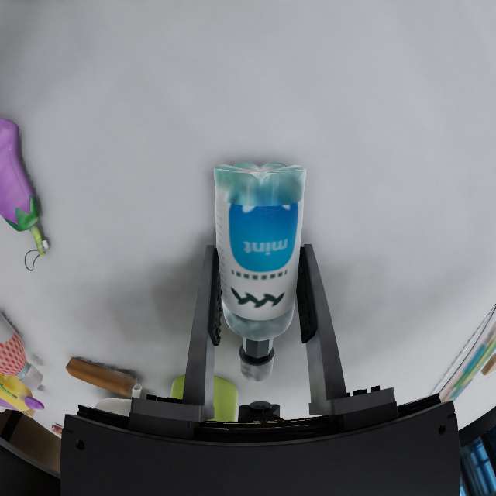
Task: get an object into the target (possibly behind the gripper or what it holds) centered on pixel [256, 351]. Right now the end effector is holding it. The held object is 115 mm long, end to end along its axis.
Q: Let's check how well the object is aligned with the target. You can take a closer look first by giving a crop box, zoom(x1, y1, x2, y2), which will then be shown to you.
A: zoom(200, 270, 330, 400)
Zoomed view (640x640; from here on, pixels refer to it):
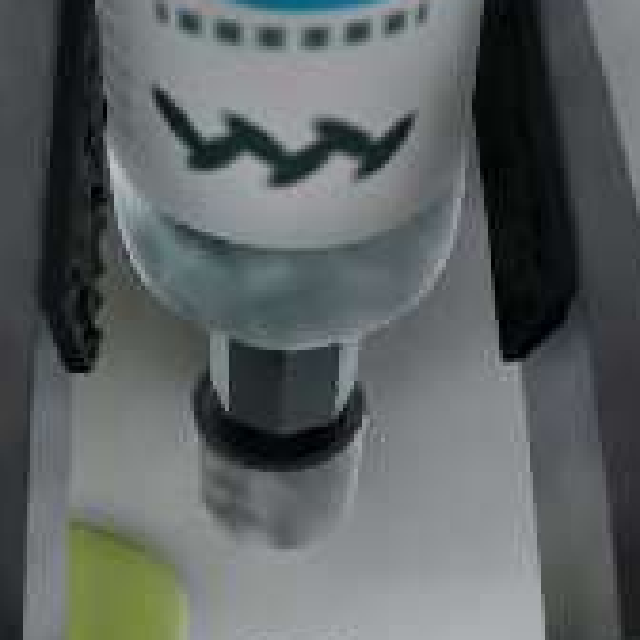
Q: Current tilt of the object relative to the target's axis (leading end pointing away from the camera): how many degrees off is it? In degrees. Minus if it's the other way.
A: -2.0
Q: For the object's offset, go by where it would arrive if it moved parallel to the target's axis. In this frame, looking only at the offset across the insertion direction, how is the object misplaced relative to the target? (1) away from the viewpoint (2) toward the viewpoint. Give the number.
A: 2
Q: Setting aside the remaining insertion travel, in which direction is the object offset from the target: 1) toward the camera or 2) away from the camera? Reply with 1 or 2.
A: 1
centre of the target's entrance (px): (278, 403)
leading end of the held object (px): (283, 381)
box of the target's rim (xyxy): [205, 347, 352, 462]
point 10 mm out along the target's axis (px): (280, 359)
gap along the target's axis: 7.4 mm
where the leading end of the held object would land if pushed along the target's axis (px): (281, 413)
